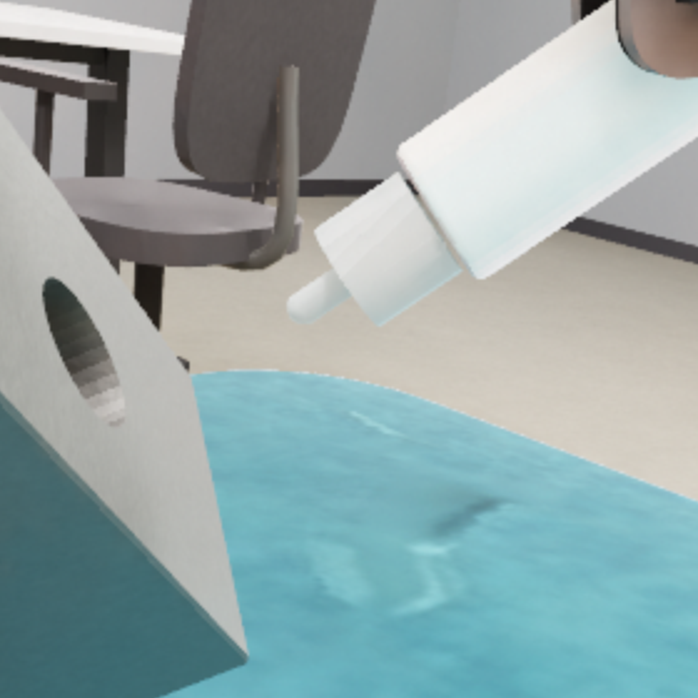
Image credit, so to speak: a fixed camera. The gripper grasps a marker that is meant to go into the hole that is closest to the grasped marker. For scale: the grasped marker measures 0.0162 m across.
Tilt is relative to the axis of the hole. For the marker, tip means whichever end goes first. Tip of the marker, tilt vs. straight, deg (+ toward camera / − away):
-2°
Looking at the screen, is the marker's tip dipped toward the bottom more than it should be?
Yes
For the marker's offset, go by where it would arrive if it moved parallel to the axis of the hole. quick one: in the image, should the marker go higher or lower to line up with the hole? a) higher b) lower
a
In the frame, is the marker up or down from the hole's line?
It's down from the line in the frame.
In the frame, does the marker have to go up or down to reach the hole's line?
It has to go up in the frame.
